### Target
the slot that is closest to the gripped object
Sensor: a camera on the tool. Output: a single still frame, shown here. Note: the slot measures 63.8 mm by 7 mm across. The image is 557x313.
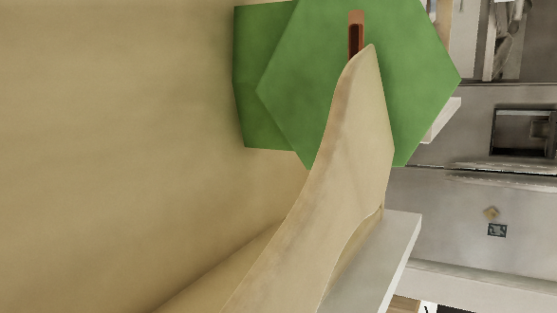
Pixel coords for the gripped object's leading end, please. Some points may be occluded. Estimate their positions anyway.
(382, 98)
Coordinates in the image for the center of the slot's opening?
(355, 85)
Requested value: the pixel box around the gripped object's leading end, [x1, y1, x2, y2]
[369, 46, 394, 146]
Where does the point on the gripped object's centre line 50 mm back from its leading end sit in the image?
(366, 129)
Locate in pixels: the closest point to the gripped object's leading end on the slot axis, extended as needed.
(356, 86)
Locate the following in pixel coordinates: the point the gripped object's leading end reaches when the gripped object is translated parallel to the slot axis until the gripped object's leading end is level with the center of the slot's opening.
(381, 97)
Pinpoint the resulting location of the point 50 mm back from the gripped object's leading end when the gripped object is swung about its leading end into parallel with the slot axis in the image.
(404, 117)
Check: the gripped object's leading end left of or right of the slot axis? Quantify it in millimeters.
Right, 14.0 mm
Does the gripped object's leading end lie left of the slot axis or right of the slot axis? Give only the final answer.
Right
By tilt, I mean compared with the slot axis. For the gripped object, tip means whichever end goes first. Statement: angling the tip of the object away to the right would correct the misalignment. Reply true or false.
false
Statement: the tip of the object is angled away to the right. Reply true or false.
true
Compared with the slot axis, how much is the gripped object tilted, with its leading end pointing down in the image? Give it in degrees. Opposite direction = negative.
-7
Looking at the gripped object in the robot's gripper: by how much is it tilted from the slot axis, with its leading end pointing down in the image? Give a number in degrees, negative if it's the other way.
-7
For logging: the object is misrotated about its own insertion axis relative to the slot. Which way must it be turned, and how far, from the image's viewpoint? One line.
clockwise 12 degrees
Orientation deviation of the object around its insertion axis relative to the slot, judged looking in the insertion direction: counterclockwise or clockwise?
counterclockwise
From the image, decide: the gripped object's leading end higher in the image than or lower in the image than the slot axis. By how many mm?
Lower, 6.0 mm
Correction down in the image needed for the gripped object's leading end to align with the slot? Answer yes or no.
No
